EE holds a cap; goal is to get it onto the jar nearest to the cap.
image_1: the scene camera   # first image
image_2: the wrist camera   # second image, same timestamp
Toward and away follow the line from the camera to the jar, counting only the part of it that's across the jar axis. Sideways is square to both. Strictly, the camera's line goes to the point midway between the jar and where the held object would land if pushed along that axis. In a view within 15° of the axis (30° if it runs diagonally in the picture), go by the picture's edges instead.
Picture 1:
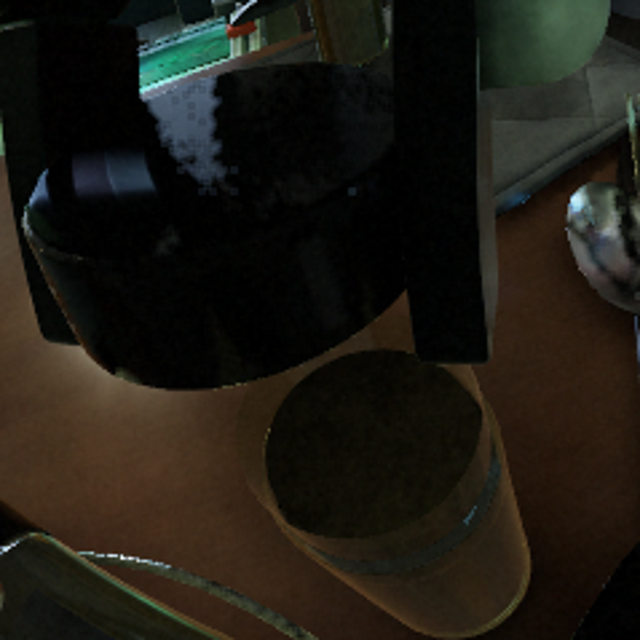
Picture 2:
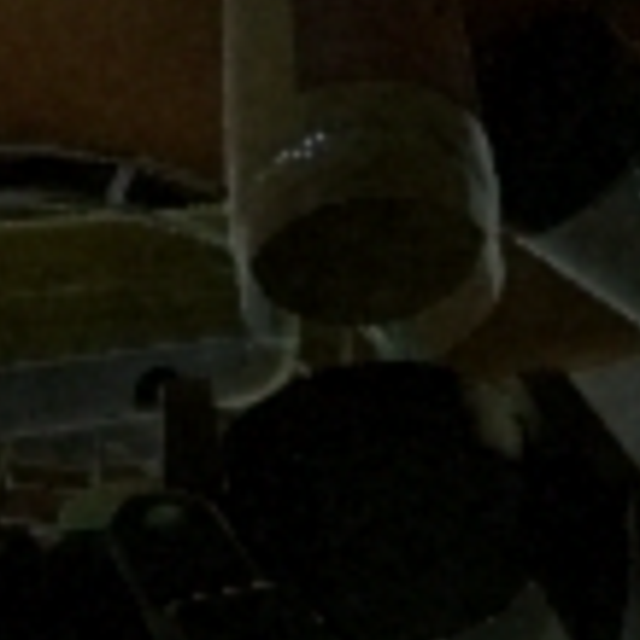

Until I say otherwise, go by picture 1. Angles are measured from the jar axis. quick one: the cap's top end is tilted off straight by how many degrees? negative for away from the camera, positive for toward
-8°
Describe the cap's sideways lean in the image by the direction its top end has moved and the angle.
Right, 7°
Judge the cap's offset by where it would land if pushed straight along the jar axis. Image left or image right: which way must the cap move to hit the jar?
Image right
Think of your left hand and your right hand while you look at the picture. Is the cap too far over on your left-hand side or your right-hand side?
It's too far over on the left-hand side.
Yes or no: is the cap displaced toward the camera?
No
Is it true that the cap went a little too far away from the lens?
Yes
